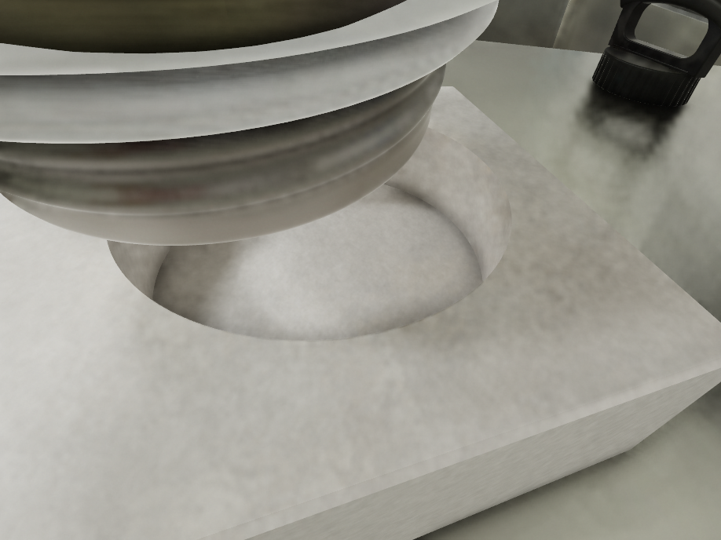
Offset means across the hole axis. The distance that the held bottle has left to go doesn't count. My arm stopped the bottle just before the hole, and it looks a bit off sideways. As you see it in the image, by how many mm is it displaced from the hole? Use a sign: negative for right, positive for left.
+13.8 mm
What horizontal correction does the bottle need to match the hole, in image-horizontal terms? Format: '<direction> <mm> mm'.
right 13.8 mm
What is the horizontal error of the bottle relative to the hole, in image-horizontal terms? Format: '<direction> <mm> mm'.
left 13.8 mm
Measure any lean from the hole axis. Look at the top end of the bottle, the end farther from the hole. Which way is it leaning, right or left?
Left
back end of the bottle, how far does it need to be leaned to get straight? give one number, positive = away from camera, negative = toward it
+10°
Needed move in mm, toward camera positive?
-9.3 mm
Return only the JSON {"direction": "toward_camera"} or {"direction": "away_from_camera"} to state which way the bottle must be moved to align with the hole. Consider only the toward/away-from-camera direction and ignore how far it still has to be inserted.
{"direction": "away_from_camera"}
